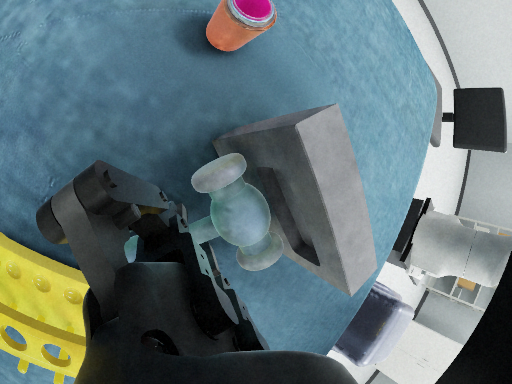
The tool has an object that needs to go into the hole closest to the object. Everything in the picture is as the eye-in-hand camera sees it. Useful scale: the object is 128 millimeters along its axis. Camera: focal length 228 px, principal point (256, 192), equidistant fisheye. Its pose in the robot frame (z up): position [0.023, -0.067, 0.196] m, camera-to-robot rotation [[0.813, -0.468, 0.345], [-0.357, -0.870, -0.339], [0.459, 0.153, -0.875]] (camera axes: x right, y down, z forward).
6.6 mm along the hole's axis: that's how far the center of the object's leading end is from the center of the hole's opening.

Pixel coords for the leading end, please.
(267, 203)

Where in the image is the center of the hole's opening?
(289, 219)

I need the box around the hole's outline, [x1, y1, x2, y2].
[253, 165, 323, 269]

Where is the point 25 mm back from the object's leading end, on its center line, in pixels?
(231, 218)

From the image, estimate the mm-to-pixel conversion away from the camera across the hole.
0.6

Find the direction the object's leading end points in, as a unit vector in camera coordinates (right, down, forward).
[0.91, -0.40, -0.07]

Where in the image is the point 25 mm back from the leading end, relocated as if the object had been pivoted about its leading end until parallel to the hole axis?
(234, 225)

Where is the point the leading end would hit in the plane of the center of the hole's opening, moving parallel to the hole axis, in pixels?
(275, 197)

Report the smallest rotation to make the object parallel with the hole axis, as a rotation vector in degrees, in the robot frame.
[-1, 25, 0]

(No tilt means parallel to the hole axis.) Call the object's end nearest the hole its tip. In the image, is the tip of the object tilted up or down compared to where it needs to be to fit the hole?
down

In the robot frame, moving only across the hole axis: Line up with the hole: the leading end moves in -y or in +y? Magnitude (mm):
15.2 mm -y

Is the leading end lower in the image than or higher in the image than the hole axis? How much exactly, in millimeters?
16.4 mm higher

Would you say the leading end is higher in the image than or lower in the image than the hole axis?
higher

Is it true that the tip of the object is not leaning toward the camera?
No

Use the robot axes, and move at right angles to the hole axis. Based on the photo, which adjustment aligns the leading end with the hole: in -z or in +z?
+z
